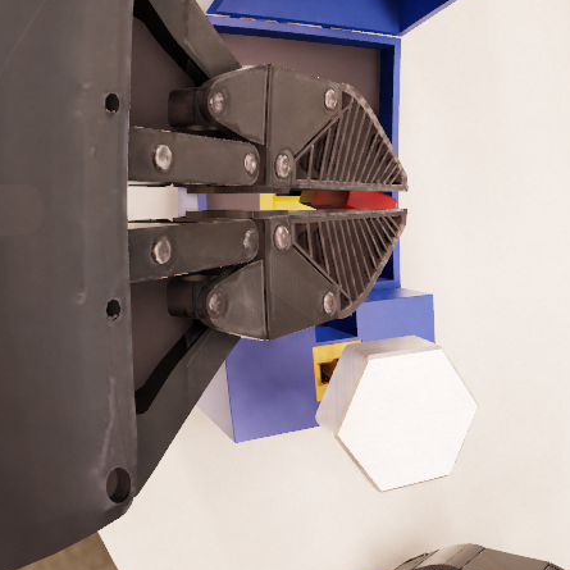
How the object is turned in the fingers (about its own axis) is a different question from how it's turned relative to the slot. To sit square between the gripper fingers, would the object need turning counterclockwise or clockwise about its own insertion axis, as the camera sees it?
Counterclockwise

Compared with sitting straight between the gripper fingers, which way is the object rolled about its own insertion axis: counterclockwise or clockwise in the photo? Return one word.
clockwise

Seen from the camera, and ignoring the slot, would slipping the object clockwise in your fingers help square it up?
No

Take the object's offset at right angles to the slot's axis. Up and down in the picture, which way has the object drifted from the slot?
Down

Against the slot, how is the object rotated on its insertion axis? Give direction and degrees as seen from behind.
Clockwise 20.2°

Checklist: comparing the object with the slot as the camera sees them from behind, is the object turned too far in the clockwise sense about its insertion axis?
Yes

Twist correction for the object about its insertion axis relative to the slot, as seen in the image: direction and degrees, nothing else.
counterclockwise 20.2°
